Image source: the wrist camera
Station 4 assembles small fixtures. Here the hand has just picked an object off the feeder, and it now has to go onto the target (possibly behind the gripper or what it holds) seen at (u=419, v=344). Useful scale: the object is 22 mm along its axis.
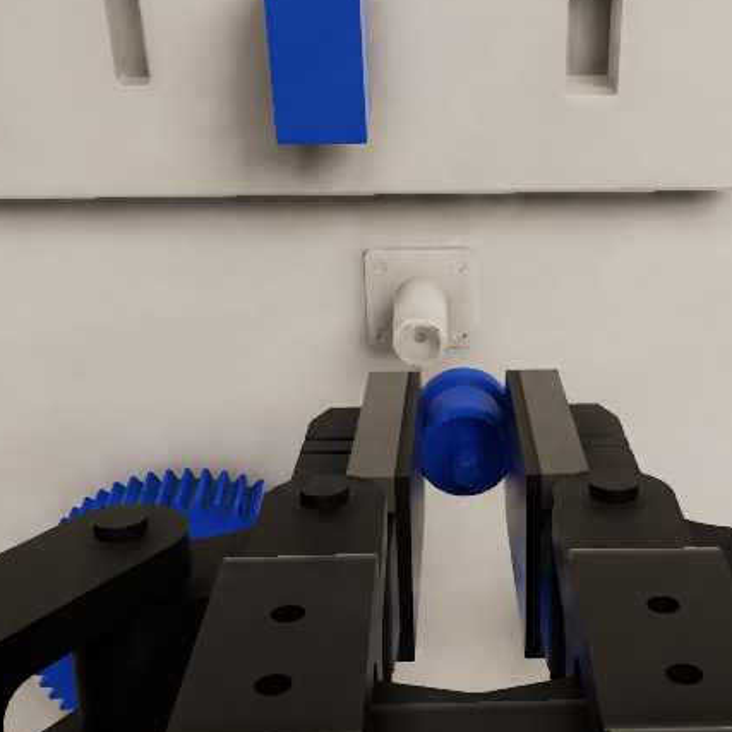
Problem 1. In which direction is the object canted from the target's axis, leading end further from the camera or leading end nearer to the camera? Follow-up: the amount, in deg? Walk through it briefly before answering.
If it were straight, the object would be seen about 32° from end-on
It's seen about 21° from end-on
Its back end leans 32 - 21 = 11° nearer to the camera, so its leading end points further from the camera
Answer: 11 degrees further
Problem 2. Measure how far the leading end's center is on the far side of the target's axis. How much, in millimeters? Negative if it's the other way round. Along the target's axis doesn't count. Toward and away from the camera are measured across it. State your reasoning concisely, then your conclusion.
Leading end at x=463, y=412, target at x=419, y=344
Gap along the axis ≈ 15.8 mm
Pushed straight on, it lands at x=460, y=357
Its miss has a component of 13.3 px further from the camera
Scale that way ≈ 5.79 px/mm
Offset = 13.3 / 5.79 = 2.3 mm
Answer: 2.3
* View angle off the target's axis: 29 degrees
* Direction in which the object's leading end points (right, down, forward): [-0.04, -0.33, 0.94]
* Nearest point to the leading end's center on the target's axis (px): x=418, y=398
